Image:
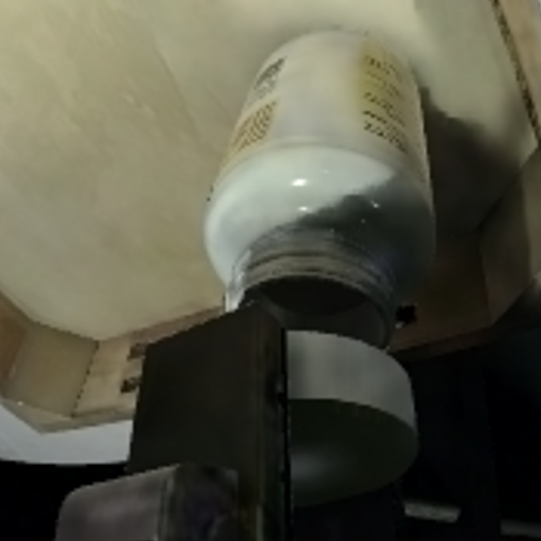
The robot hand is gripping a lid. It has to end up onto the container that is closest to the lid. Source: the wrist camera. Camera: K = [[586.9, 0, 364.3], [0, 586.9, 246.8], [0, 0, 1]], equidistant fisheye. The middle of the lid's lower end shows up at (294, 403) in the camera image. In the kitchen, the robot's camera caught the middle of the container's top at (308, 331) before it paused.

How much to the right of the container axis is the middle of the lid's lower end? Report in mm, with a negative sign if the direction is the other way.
-1

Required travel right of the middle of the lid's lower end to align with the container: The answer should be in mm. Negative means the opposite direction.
1

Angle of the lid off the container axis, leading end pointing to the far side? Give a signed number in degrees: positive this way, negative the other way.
1

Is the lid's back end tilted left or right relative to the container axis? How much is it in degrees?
7° right

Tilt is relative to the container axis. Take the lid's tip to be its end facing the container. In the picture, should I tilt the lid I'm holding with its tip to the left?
No

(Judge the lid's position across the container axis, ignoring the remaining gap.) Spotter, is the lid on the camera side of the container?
Yes

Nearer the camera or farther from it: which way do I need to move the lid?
Farther from it.

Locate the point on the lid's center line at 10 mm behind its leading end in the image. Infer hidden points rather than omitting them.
(296, 455)

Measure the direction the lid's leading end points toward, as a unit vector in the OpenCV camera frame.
[-0.11, -0.68, 0.72]

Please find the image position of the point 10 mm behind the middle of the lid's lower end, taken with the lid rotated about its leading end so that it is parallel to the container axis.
(288, 455)

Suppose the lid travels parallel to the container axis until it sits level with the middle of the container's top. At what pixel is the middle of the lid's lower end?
(306, 298)
